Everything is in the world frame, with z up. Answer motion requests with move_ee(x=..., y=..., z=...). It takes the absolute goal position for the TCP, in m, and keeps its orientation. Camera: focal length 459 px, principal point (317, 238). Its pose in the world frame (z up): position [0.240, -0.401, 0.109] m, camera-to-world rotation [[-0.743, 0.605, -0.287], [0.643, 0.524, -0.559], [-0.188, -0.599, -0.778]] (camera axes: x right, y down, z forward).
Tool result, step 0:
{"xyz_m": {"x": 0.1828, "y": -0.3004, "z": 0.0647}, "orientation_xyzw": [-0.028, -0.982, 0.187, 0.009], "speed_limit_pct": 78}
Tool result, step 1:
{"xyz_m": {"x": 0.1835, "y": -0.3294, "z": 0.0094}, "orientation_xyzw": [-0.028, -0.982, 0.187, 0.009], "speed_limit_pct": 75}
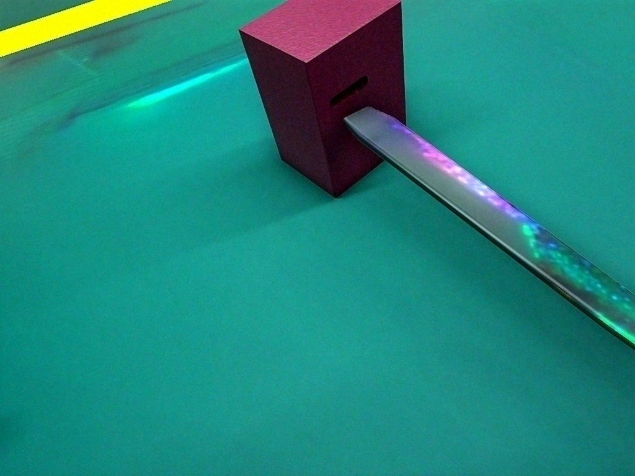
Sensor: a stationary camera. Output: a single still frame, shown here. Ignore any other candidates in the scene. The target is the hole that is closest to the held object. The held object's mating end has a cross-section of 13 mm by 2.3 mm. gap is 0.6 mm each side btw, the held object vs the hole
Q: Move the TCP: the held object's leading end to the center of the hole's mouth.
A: move_ee(x=0.1827, y=-0.3322, z=0.0149)

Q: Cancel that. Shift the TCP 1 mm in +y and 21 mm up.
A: move_ee(x=0.1835, y=-0.3284, z=0.0304)
